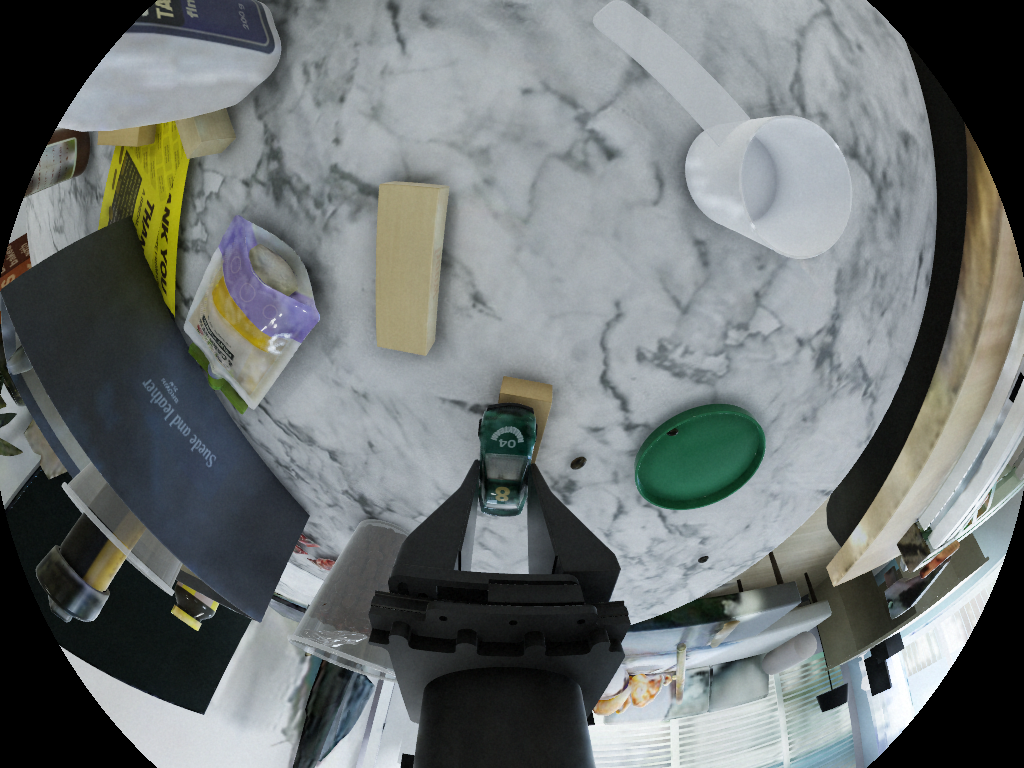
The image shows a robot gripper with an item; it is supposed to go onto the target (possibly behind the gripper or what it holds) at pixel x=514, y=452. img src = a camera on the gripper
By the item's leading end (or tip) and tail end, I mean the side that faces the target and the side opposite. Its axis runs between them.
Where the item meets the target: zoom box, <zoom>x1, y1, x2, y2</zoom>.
<zoom>380, 340, 600, 560</zoom>
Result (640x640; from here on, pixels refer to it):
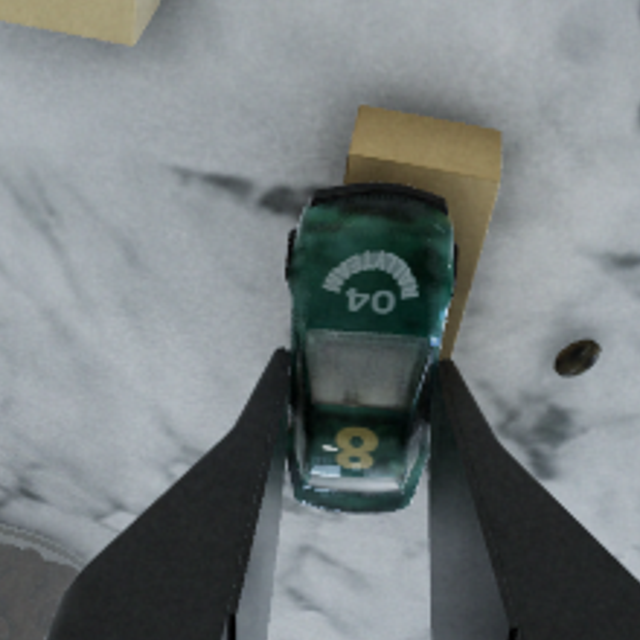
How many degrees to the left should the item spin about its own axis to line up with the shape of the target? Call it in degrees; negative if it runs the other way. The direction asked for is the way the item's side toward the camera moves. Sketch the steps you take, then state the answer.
Across its leading end, its midline runs from (285, 319) to (442, 327)
Matched to the target, that would run from (285, 315) to (441, 331)
So it's rolled about 4° to the left
=> -4
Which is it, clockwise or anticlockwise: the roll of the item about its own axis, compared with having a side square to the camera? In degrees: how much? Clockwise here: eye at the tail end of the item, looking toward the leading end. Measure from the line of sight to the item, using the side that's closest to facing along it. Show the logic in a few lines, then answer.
Across its leading end, its midline runs from (285, 319) to (442, 327)
Square to the camera, that would run from (285, 322) to (443, 324)
So it's rolled about 3° clockwise
=> Clockwise, 3°
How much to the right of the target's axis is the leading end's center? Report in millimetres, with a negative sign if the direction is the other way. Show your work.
Leading end at (364, 324), target at (389, 326)
Gap along the axis ≈ 3.6 mm
Pushed straight on, it lands at (366, 310)
Its miss has a component of 25.4 px to the left
Scale that way ≈ 5.53 px/mm
Offset = 25.4 / 5.53 = 4.6 mm
=> -4.6
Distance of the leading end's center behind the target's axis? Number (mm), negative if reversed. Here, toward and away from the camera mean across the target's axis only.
-3.3
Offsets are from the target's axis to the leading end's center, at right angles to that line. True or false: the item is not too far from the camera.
True
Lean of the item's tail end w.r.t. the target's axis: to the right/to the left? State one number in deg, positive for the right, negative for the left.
6
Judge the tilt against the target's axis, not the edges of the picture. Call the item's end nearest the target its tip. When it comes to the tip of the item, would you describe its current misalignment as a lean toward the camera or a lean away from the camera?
Away
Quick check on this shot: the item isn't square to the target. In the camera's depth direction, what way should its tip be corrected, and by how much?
Toward the camera, 3°
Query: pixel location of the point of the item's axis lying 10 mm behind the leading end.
(363, 363)
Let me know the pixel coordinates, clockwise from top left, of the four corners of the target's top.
(346, 150), (504, 179), (423, 458), (301, 437)
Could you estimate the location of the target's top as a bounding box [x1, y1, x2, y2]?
[301, 150, 504, 458]
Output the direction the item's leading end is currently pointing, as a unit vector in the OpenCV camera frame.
[-0.01, -0.54, 0.84]
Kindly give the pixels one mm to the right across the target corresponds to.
5.5
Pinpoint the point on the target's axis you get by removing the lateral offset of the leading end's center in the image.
(387, 340)
